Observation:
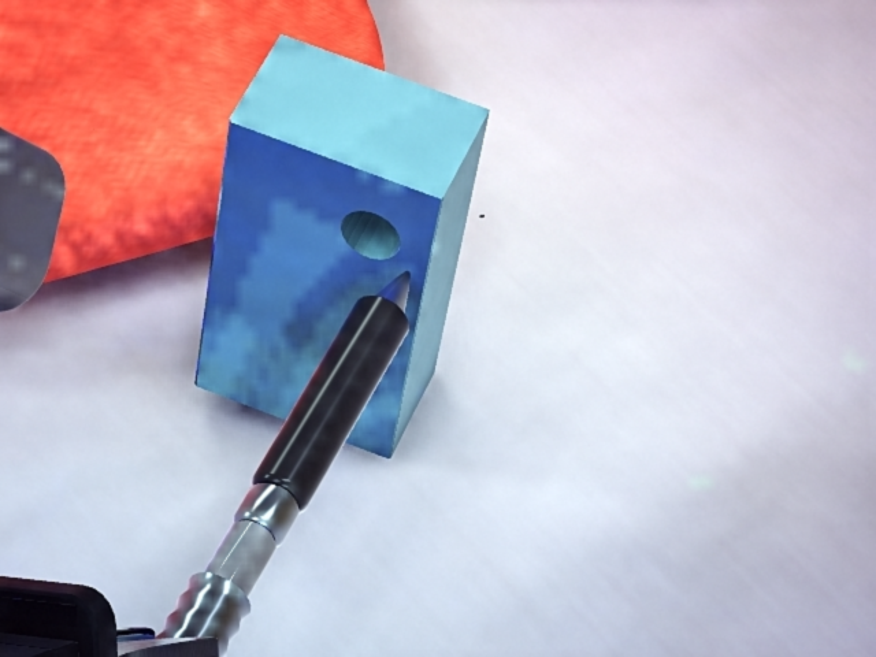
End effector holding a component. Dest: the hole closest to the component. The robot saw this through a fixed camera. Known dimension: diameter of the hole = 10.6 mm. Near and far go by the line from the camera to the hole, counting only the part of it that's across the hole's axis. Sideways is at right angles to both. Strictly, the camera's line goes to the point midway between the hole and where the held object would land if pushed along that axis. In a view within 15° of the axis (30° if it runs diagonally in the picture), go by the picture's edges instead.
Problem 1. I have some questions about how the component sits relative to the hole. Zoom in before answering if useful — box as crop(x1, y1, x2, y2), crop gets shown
crop(240, 110, 550, 420)
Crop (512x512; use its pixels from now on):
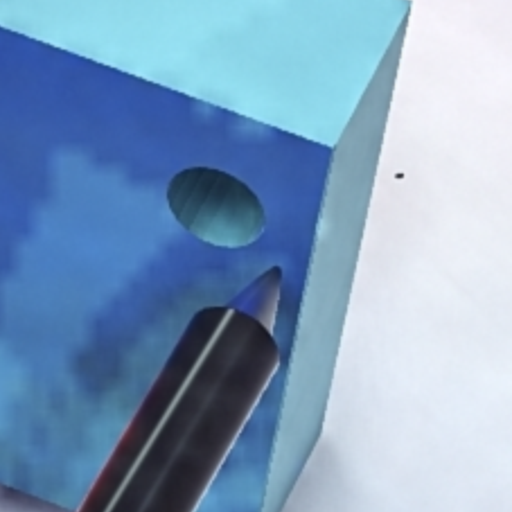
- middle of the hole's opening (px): (216, 207)
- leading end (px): (277, 269)
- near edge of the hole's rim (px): (232, 175)
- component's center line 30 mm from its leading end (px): (155, 478)
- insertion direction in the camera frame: [0.34, -0.67, 0.66]
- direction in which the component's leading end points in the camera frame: [0.40, -0.70, 0.60]
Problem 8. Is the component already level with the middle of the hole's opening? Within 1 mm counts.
yes
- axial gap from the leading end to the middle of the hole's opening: 1 mm
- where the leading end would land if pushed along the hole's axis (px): (279, 264)
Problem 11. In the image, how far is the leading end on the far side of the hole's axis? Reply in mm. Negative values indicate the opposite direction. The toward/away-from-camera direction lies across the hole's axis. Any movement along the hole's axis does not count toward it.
3
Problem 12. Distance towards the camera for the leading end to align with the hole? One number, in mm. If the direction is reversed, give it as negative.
3
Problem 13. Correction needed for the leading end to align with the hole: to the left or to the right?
left
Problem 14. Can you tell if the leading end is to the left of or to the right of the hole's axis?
right
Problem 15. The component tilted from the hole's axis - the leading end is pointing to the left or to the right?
right
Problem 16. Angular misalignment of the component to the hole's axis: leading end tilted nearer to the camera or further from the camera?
nearer
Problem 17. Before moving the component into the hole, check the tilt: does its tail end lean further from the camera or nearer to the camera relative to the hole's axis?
further
